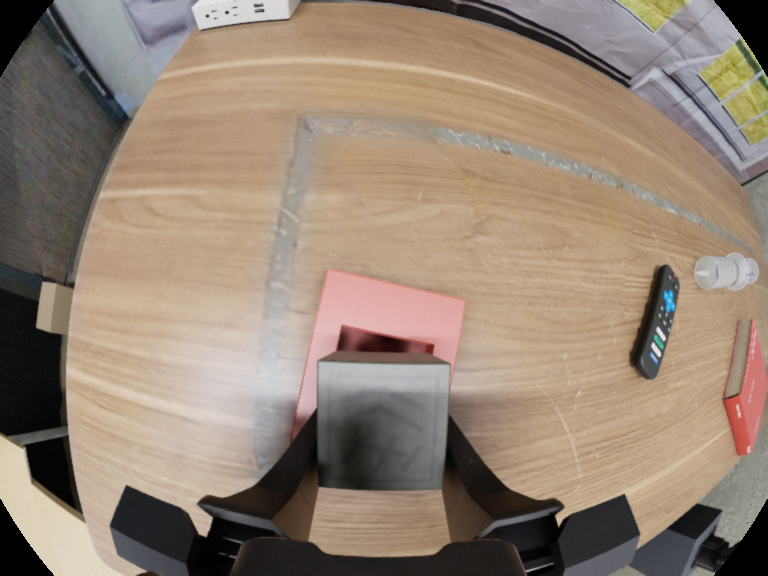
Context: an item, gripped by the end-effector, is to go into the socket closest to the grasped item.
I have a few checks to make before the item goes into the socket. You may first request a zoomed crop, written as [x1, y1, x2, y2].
[250, 280, 460, 490]
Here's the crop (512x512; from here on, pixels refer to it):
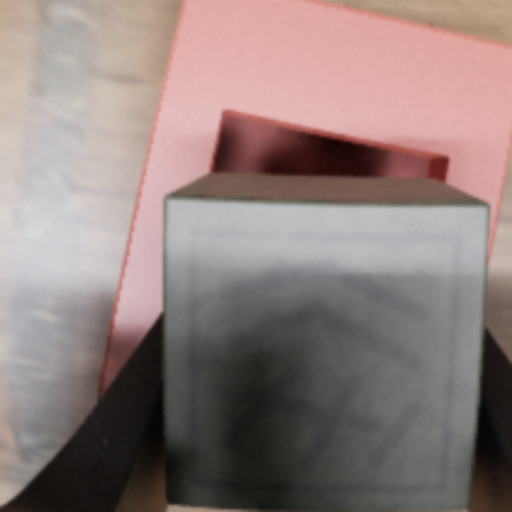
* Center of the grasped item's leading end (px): (319, 295)
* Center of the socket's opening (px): (313, 256)
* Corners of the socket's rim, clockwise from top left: (223, 108), (450, 156), (401, 392), (171, 351)
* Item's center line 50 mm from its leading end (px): (322, 366)
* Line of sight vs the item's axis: 14°
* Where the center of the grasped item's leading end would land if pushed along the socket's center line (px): (316, 289)

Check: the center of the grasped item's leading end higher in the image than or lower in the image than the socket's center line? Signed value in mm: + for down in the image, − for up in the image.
+8.3

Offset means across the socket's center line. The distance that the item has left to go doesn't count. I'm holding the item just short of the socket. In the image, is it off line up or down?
down

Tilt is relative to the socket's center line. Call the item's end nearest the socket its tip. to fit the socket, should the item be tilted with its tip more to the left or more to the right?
left

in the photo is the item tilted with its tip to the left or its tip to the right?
right

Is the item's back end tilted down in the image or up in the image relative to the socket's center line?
Down

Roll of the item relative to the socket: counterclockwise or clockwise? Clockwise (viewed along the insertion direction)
Counterclockwise

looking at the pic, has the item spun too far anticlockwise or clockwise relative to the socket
anticlockwise
